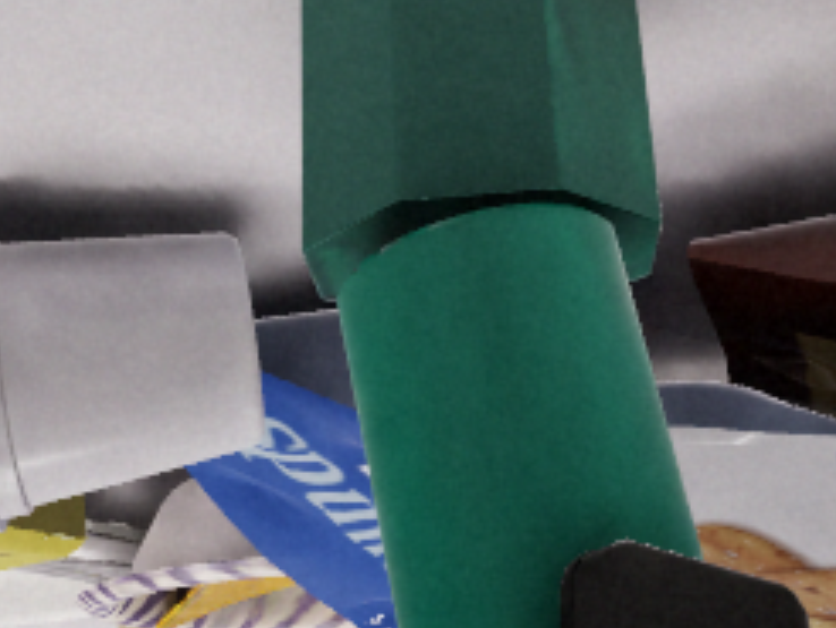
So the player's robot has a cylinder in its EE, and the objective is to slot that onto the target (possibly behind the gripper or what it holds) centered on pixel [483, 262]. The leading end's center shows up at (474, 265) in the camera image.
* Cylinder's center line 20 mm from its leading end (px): (524, 448)
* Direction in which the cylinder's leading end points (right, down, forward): [-0.23, -0.91, 0.34]
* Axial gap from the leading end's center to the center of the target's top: 3.3 mm
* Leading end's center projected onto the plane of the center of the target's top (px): (472, 235)

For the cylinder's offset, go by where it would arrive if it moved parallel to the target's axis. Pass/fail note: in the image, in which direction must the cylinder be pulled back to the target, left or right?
Right

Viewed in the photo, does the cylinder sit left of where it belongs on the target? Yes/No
Yes

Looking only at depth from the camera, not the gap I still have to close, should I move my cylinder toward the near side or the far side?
Toward the far side.

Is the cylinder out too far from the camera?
No

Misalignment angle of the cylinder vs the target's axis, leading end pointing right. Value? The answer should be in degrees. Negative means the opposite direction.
-11
